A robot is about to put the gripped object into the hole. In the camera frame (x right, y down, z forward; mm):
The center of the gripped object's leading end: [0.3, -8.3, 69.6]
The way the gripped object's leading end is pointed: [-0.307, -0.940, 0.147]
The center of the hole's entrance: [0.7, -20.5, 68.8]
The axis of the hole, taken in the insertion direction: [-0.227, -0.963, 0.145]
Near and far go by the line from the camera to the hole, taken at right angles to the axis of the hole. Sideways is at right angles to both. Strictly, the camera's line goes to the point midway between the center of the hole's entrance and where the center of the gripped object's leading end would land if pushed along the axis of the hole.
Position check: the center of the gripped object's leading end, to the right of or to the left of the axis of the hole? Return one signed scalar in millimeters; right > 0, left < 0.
-3.4
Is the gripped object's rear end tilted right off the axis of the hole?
yes
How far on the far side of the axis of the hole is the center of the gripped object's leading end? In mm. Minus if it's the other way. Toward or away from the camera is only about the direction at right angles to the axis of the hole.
2.3
